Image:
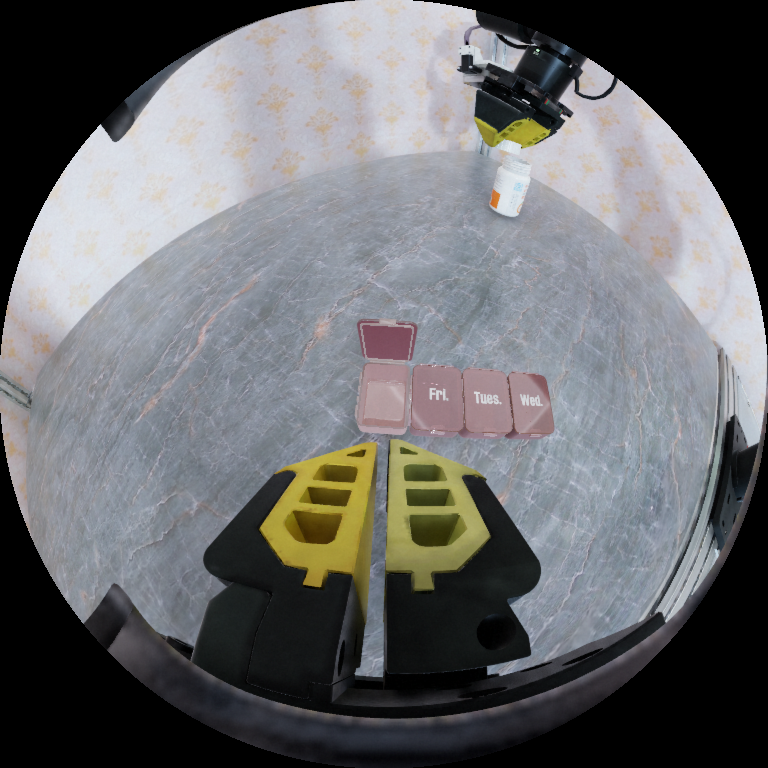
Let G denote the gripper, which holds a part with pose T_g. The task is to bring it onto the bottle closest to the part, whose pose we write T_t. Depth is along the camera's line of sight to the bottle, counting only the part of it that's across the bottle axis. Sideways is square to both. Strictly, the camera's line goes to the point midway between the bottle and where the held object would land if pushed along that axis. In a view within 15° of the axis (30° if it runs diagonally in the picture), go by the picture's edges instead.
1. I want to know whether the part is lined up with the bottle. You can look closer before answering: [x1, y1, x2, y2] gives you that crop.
[460, 90, 560, 190]
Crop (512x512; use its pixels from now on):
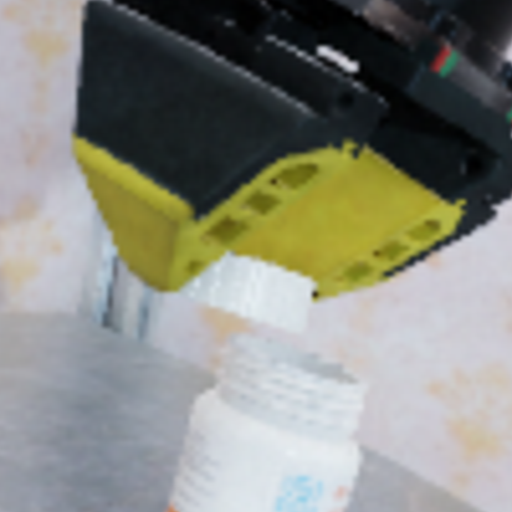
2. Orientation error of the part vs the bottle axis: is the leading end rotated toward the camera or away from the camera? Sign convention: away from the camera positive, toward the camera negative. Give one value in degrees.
-8
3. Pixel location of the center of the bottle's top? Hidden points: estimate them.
x=298, y=358
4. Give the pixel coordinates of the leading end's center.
x=217, y=305
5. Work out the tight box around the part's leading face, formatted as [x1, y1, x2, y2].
[133, 280, 302, 333]
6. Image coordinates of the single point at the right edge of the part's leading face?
x=302, y=334
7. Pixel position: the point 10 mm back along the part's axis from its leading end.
x=226, y=270
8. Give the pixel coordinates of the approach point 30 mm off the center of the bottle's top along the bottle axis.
x=325, y=254
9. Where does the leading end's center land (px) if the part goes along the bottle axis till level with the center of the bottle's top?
x=210, y=335
